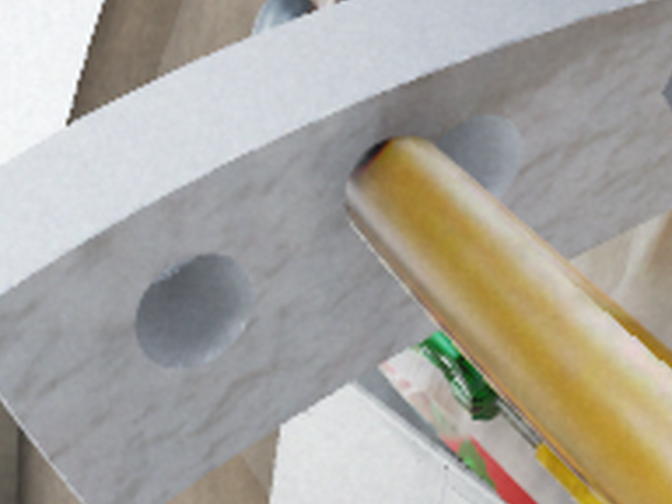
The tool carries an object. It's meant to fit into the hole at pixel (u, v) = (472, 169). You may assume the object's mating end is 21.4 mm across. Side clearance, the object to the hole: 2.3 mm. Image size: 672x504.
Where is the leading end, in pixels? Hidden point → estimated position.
[387, 178]
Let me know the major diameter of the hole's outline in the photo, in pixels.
123
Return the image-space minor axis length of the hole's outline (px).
83
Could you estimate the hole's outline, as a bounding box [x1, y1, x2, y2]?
[419, 114, 523, 221]
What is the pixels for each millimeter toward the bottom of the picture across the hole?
4.7
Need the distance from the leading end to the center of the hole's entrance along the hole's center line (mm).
10.5
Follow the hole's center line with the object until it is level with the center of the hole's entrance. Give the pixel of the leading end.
[365, 153]
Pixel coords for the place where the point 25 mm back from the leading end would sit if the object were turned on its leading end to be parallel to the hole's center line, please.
[450, 250]
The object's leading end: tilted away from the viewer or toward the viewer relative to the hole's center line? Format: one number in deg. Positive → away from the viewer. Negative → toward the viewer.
-1.3
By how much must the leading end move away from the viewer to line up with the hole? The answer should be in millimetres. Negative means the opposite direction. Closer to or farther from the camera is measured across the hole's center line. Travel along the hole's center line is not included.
24.7
